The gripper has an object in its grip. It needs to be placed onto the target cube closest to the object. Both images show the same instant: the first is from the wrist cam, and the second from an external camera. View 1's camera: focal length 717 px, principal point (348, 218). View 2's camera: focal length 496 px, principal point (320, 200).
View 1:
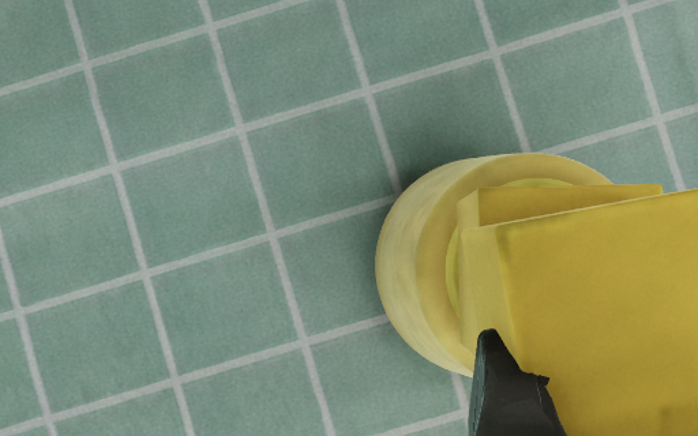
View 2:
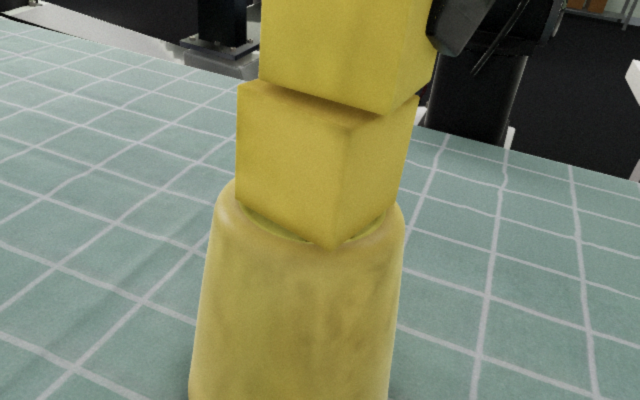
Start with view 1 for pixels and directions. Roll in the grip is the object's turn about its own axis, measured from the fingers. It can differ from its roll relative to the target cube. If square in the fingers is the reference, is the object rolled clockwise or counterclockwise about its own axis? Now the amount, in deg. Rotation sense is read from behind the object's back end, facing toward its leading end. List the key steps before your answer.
Across its leading end, its midline runs from (551, 213) to (586, 396)
Square in the fingers, that would run from (570, 212) to (567, 398)
So it's rolled about 12° counterclockwise
=> 12° counterclockwise
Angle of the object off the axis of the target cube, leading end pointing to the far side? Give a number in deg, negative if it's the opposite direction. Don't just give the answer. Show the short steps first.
If it were straight, the object would be seen about 15° from end-on
It's seen about 17° from end-on
Its back end leans 17 - 15 = 2° to the far side, so its leading end points to the near side
=> -2
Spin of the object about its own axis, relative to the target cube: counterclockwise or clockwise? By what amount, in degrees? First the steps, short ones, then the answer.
Across its leading end, its midline runs from (551, 213) to (586, 396)
Matched to the target cube, that would run from (566, 212) to (571, 398)
So it's rolled about 9° counterclockwise
=> 9° counterclockwise
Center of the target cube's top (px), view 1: (573, 275)
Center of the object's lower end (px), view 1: (568, 304)
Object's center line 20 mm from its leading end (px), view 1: (606, 315)
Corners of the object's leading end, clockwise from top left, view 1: (459, 230), (643, 196), (679, 379), (493, 413)
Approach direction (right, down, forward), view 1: [0.03, 0.06, 1.00]
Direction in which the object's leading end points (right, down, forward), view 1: [0.01, 0.04, 1.00]
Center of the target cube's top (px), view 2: (331, 89)
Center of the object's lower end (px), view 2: (348, 81)
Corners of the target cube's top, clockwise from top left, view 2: (234, 83), (318, 59), (422, 95), (350, 131)
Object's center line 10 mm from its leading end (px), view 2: (354, 42)
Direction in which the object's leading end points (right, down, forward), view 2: [-0.11, 0.85, 0.52]
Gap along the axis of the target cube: 1.6 mm
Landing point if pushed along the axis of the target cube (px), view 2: (347, 87)
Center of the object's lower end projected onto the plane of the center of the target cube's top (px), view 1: (566, 304)
